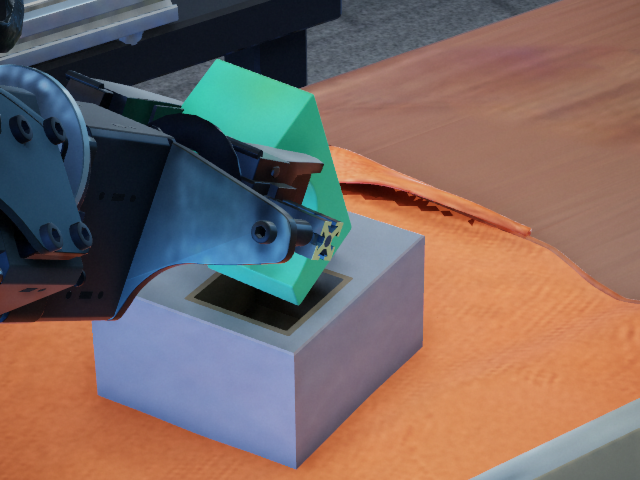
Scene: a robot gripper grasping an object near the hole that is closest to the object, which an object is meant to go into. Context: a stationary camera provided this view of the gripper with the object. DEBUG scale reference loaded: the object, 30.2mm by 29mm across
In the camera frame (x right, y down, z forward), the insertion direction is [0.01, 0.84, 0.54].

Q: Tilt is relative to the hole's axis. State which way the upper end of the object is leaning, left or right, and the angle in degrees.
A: Left, 10 degrees
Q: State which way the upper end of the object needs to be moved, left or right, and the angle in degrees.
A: Right, 10 degrees
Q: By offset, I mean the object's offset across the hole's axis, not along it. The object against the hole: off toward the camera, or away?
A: away
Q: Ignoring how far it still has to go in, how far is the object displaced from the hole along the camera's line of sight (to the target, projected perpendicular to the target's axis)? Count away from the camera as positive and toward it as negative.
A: +4.8 mm
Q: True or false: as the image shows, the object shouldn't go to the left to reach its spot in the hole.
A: False
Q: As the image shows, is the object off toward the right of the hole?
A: Yes
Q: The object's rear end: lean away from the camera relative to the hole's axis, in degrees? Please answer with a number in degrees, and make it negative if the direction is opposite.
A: -22
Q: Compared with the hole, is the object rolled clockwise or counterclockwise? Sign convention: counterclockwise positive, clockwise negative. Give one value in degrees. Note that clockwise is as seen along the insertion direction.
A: -1
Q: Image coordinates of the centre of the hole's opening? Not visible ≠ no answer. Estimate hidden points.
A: (269, 288)
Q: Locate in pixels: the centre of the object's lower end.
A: (280, 248)
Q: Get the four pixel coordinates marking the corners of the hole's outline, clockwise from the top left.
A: (193, 297), (252, 248), (344, 279), (286, 331)
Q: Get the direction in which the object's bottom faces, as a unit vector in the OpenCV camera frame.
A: [0.18, 0.57, 0.80]
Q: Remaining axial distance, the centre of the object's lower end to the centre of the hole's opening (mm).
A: 10.0 mm
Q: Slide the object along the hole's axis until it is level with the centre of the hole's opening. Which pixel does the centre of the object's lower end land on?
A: (281, 278)
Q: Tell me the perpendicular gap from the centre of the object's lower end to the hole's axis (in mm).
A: 5.9
